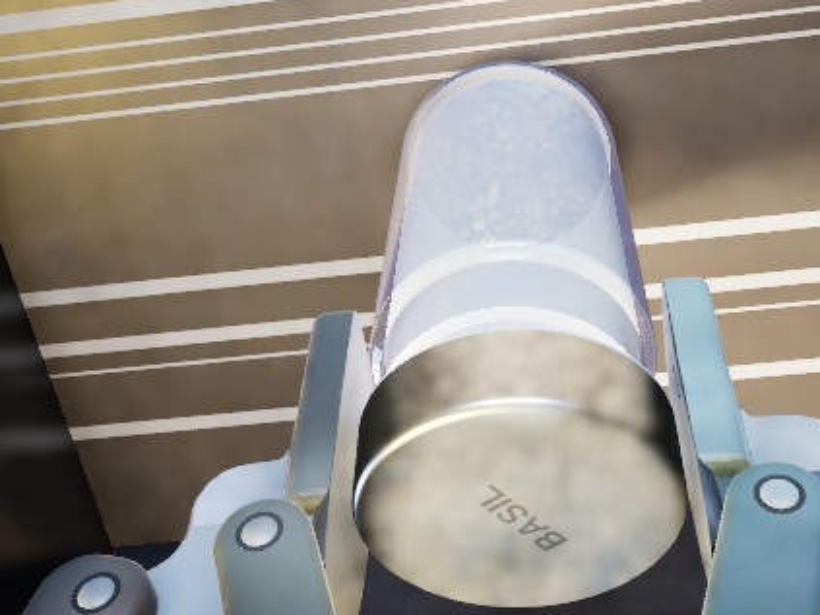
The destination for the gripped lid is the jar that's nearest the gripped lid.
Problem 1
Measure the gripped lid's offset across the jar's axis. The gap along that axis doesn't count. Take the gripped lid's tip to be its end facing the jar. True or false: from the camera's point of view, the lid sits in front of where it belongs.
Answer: False

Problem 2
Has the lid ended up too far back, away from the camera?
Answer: Yes

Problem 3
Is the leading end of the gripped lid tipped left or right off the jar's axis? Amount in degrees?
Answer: left, 1°

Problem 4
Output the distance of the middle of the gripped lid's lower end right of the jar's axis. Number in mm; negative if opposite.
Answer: 0.4

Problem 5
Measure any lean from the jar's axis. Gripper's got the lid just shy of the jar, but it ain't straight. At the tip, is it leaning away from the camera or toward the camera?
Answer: Toward
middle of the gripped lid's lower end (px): (516, 436)
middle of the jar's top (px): (512, 372)
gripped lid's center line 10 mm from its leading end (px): (518, 494)
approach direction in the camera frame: [0.02, -0.47, 0.88]
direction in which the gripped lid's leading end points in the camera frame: [0.01, -0.63, 0.78]
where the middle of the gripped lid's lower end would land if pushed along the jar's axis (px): (515, 381)
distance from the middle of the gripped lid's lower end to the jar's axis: 1.8 mm
